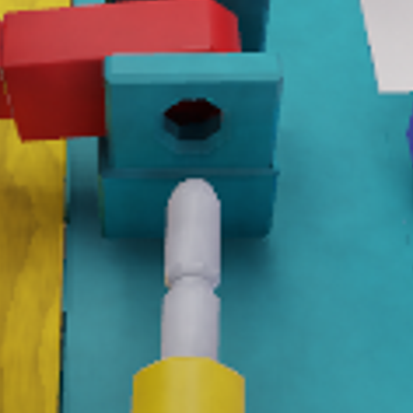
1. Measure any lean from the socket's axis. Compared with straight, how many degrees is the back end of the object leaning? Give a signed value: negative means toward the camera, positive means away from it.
+2.7°
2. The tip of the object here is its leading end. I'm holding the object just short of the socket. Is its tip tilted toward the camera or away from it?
Toward the camera.
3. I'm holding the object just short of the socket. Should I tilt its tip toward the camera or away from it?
Away from the camera.
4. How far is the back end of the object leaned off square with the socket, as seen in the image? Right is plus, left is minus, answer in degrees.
-3.3°
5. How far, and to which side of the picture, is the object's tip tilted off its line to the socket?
3.3° to the right
